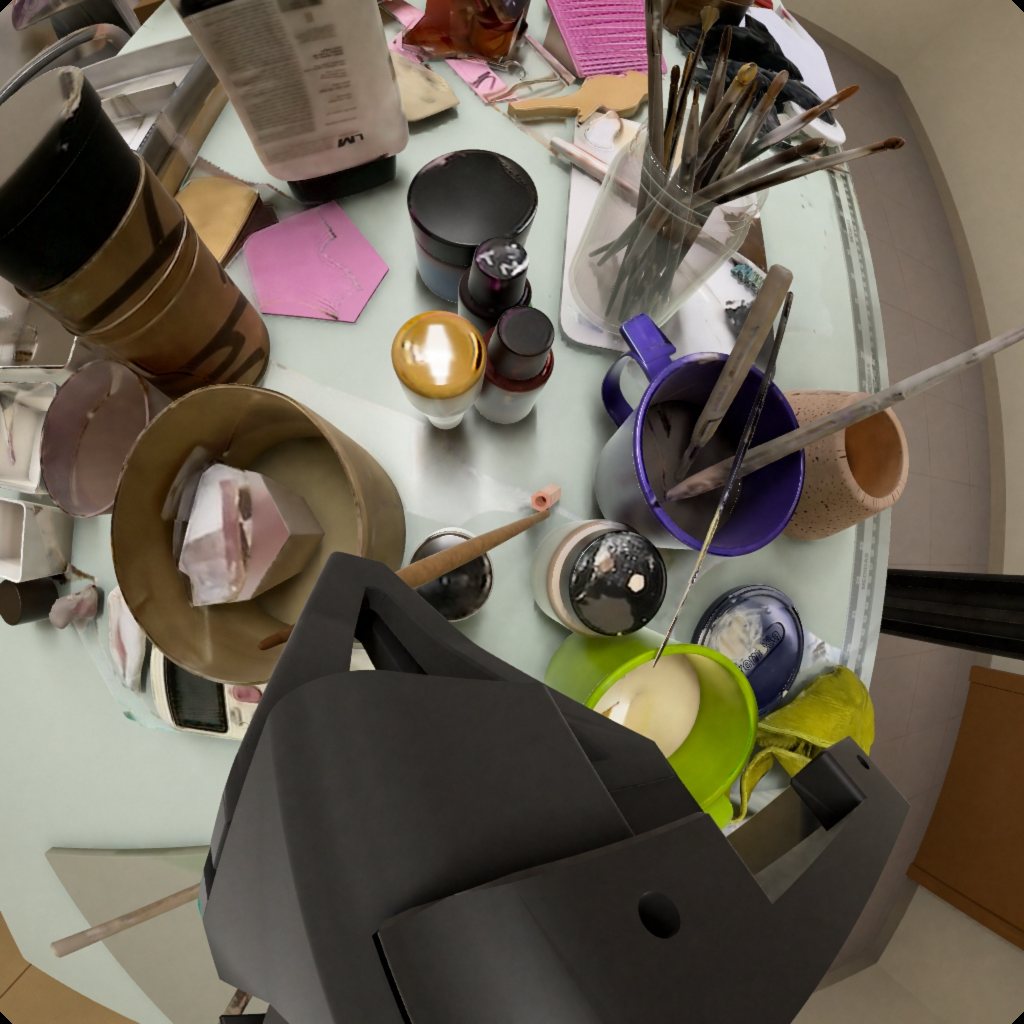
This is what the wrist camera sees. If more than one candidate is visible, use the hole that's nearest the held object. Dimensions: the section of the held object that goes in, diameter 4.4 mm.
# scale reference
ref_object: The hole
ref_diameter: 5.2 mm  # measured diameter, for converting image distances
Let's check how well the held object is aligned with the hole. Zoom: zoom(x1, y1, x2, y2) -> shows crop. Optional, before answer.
zoom(500, 470, 600, 570)
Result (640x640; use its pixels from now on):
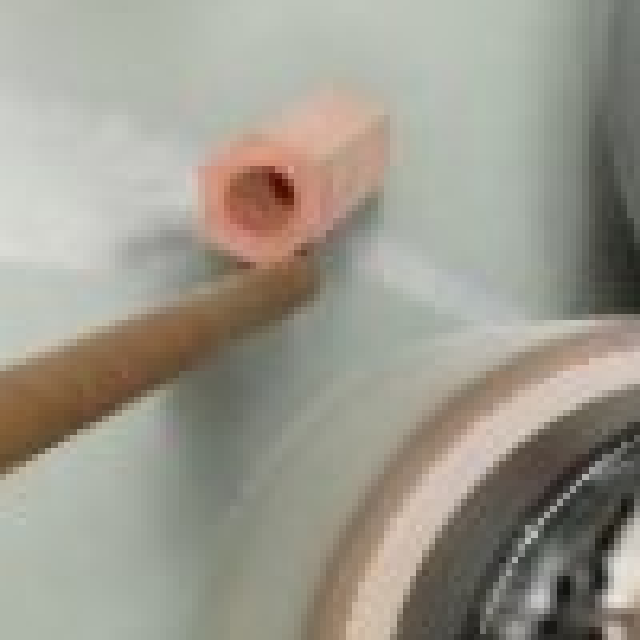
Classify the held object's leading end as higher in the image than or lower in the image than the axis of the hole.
lower
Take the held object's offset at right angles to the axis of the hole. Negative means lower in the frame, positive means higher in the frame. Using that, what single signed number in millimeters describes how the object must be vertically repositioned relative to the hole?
+5.3 mm
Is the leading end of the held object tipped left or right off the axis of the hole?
right
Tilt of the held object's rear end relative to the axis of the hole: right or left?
left
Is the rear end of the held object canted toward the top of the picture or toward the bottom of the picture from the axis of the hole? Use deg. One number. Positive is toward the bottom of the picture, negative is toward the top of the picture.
1
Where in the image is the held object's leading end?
(303, 277)
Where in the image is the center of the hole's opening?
(260, 201)
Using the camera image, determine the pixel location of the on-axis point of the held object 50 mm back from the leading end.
(38, 402)
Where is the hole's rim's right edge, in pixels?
(296, 202)
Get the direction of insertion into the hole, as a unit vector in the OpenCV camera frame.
[0.22, -0.14, 0.96]
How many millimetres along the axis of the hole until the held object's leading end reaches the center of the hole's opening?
Unclear from nearly end-on: about 0 to 20 mm. A look from the side would help.
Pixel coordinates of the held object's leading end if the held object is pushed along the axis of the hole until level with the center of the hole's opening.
(306, 274)
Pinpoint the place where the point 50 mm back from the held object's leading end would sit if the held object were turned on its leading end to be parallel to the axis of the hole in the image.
(170, 401)
